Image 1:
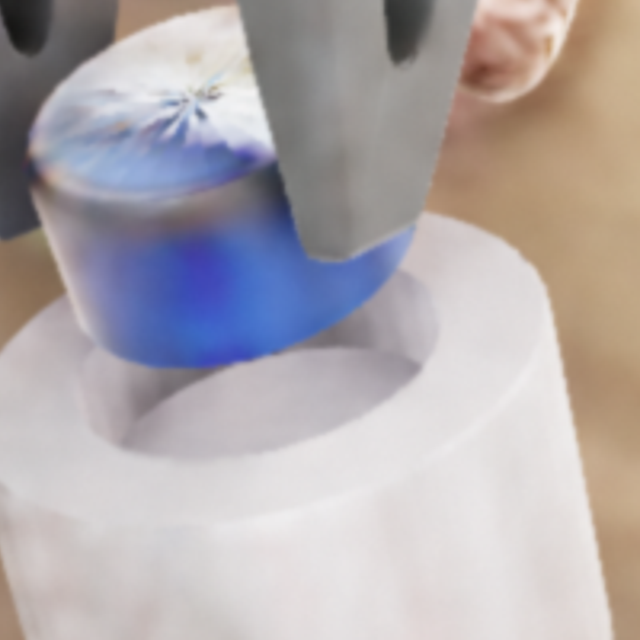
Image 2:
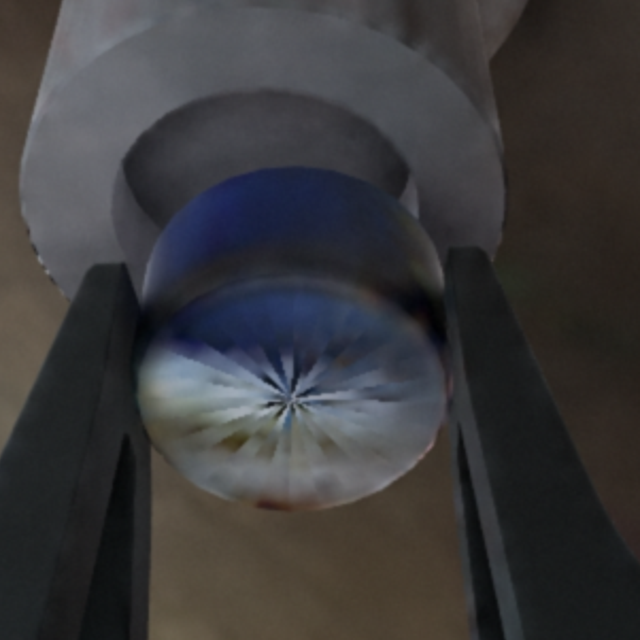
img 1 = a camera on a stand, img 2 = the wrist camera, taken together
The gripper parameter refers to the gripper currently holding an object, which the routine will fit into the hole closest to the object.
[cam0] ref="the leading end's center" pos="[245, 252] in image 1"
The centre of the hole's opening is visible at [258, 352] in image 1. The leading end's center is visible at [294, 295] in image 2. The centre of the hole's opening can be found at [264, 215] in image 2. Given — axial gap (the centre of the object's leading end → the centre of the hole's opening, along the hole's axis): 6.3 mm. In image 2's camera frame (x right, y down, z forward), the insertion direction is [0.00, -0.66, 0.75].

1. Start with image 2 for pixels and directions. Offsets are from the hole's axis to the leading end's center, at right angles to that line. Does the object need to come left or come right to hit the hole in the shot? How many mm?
Left, 3 mm
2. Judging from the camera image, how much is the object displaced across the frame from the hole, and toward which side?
3 mm toward the right
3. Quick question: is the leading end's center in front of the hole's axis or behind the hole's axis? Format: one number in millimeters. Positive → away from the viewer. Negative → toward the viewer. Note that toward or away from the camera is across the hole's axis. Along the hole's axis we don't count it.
5
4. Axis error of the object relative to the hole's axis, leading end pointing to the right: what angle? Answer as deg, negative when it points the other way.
0
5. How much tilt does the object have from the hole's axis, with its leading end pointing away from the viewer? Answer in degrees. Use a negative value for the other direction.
8
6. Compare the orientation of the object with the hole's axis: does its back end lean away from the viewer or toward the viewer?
Toward
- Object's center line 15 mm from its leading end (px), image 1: [196, 109]
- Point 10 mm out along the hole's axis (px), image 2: [262, 282]
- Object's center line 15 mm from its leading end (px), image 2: [292, 391]
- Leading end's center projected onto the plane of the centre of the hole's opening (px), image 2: [294, 254]
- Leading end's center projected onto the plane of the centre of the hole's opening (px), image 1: [260, 315]
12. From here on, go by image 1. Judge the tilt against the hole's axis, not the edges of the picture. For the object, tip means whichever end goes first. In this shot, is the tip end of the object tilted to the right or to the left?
It's tilted to the right.
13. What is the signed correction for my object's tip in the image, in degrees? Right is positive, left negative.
-5°
